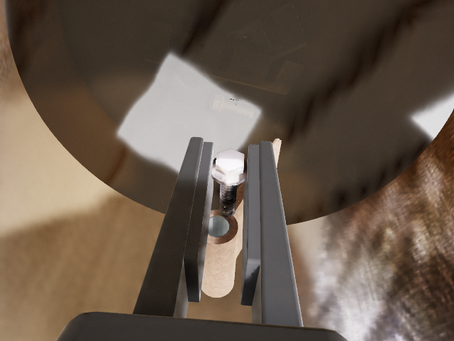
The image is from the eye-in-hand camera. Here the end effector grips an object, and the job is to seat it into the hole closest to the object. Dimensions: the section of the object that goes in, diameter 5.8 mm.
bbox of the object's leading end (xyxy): [219, 206, 234, 218]
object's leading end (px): (227, 212)
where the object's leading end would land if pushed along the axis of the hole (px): (226, 216)
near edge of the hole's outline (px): (216, 236)
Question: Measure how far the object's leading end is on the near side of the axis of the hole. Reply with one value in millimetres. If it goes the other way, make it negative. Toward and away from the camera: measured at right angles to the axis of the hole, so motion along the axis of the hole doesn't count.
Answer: -5
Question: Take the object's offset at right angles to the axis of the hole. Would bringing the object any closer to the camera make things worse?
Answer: No
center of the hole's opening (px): (217, 226)
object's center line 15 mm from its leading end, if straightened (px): (228, 184)
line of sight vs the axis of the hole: 36 deg
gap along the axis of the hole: 2 mm
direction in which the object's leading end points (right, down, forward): [-0.03, 0.68, 0.73]
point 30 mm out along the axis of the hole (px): (217, 165)
